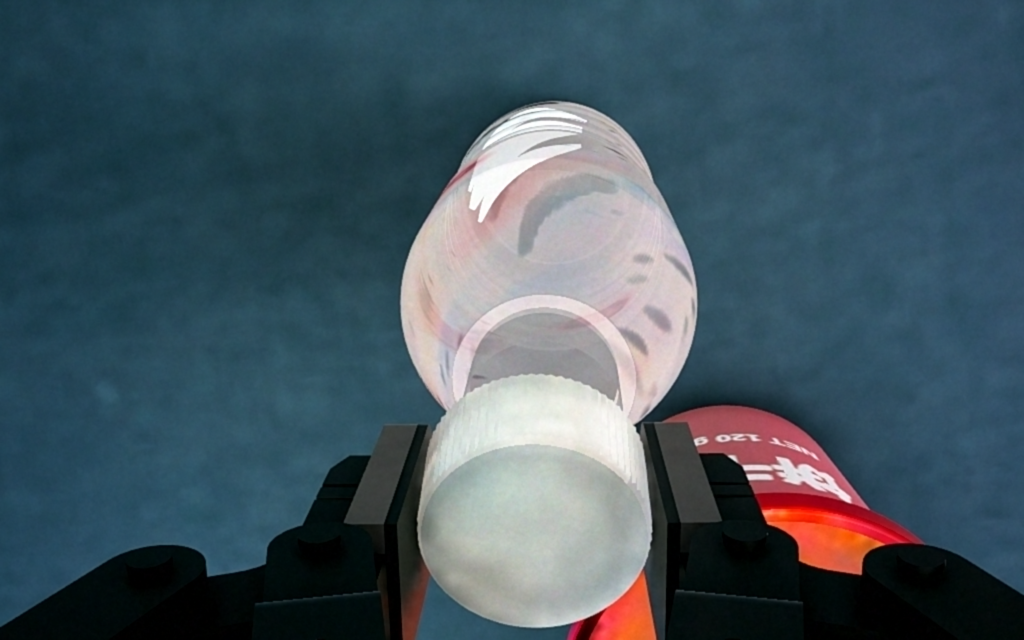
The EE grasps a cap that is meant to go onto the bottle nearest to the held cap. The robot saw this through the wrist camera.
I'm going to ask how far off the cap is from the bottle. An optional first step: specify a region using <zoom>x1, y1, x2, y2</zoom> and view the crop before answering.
<zoom>290, 120, 790, 620</zoom>
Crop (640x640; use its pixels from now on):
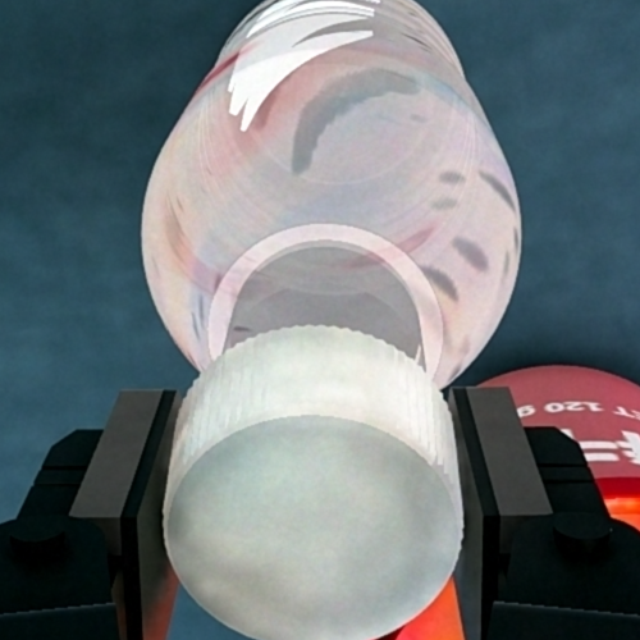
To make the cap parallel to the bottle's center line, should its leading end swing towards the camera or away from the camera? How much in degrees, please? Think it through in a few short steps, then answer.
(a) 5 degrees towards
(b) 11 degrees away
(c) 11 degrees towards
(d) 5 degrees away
If it were straight, the cap would be seen about 23° from end-on
It's seen about 34° from end-on
Its tail end leans 34 - 23 = 11° away from the camera, so its leading end points towards the camera
Answer: b
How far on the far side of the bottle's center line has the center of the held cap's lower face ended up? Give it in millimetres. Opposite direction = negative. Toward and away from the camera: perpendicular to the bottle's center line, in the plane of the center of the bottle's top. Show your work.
Leading end at (314, 445), bottle at (324, 339)
Gap along the axis ≈ 28.7 mm
Pushed straight on, it lands at (319, 361)
Its miss has a component of 22.2 px away from the camera
Scale that way ≈ 6.98 px/mm
Offset = 22.2 / 6.98 = 3.2 mm
Answer: 3.2
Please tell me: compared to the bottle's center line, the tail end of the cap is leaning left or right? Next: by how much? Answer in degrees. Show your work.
Leading end at (314, 445)
10 mm back along its center line: (313, 496)
If it were straight, that would be at (312, 481)
The difference has a component of 2.0 px right
At about 9.03 px/mm, that's 2.0 / 9.03 = 0.2 mm
Its tail end leans asin(0.2 / 10) = 1° that way, so its leading end points left
Answer: Right, 1 degree
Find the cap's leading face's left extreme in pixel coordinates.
(174, 438)
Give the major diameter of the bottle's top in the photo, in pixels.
238 px
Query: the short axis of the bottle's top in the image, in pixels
223 px
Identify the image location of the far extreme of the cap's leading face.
(307, 557)
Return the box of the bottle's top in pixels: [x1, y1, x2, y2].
[207, 225, 442, 448]
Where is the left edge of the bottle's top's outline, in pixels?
(205, 332)
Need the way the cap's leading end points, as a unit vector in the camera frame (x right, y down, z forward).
[0.03, -0.45, 0.89]
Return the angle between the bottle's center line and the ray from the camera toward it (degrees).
19 degrees
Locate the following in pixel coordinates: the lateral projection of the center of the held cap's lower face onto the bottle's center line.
(320, 420)
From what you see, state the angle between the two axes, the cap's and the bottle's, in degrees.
11 degrees
